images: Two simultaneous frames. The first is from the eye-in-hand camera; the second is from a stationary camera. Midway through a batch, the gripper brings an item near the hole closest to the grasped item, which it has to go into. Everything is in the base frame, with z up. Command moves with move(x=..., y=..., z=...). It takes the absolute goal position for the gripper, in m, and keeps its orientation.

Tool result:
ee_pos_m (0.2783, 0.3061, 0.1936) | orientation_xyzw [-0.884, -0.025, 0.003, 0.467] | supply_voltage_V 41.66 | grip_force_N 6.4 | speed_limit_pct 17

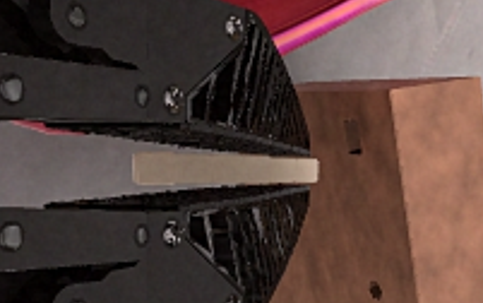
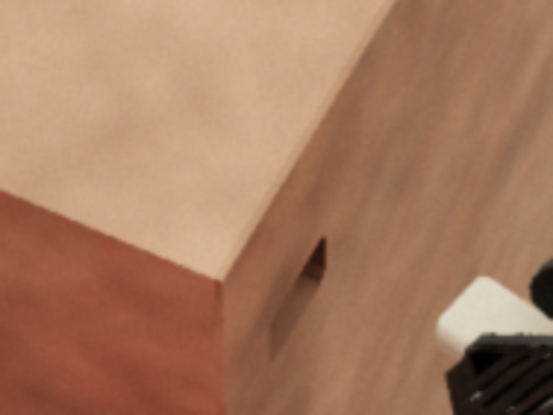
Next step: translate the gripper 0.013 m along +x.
move(x=0.2913, y=0.3061, z=0.1936)
